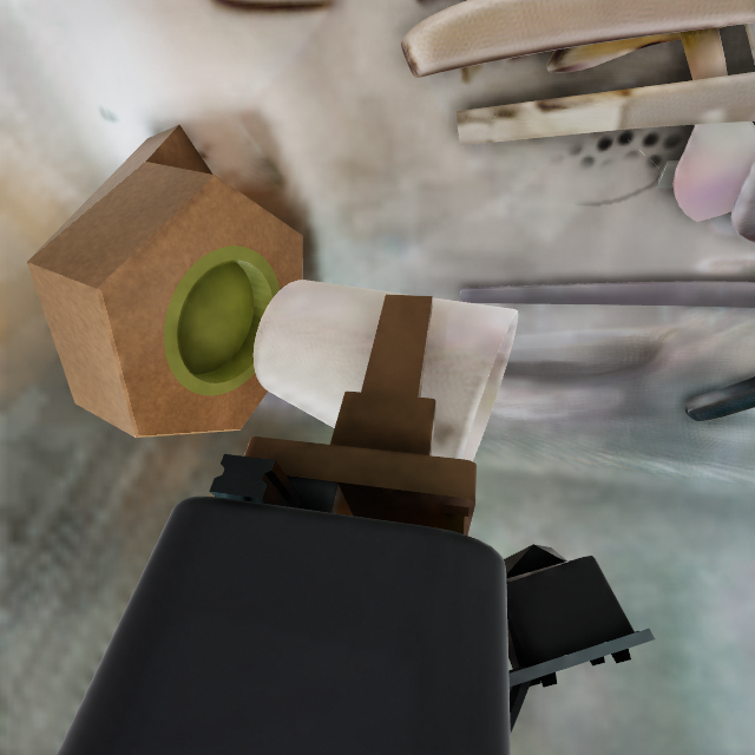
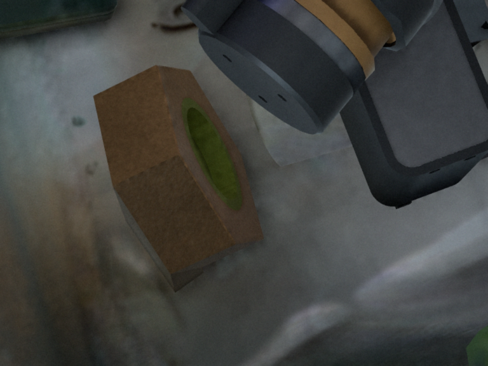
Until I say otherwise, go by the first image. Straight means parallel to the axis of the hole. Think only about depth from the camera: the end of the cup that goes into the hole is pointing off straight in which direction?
Toward the camera
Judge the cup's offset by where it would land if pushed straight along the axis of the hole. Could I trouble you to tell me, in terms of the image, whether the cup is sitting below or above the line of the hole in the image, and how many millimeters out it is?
Above, 3 mm
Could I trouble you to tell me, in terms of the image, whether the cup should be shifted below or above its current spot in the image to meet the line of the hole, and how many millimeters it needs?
Below, 3 mm
